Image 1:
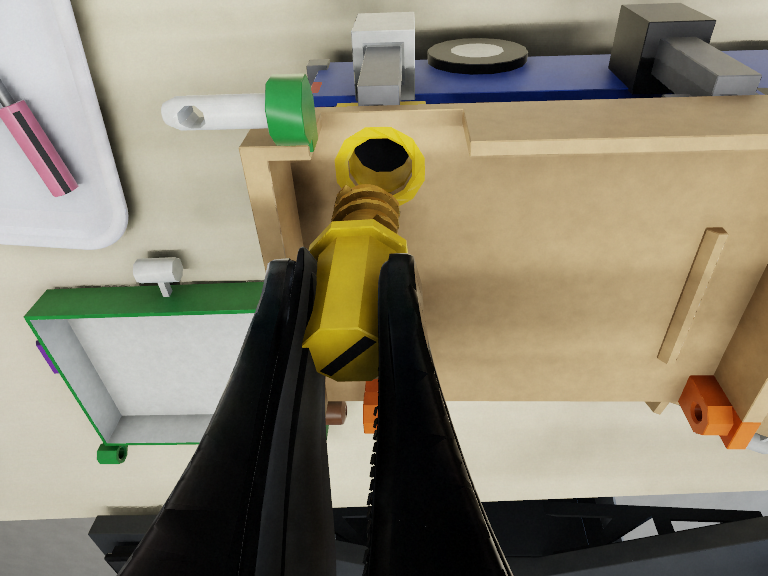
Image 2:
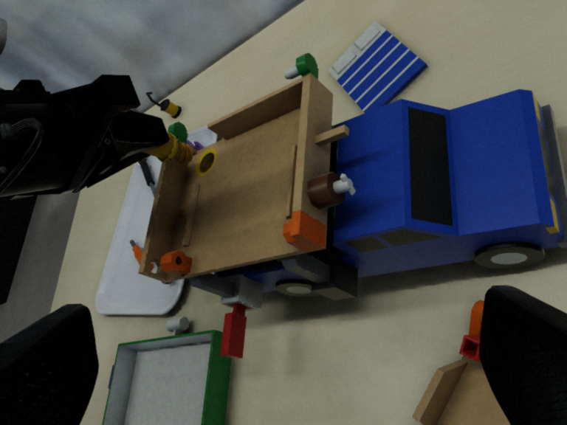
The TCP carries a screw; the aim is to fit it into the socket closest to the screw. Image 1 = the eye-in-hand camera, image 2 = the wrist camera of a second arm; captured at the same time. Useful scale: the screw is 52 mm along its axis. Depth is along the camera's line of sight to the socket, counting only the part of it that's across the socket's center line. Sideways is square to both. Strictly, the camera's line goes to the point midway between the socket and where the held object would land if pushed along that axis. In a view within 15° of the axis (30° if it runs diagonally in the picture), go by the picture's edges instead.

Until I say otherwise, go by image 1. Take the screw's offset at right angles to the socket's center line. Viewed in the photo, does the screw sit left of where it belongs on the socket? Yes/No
Yes
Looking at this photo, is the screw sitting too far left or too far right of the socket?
It's sitting too far left.
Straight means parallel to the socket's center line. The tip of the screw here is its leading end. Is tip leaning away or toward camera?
toward
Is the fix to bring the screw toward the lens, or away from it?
Toward the lens, 2.0 mm.
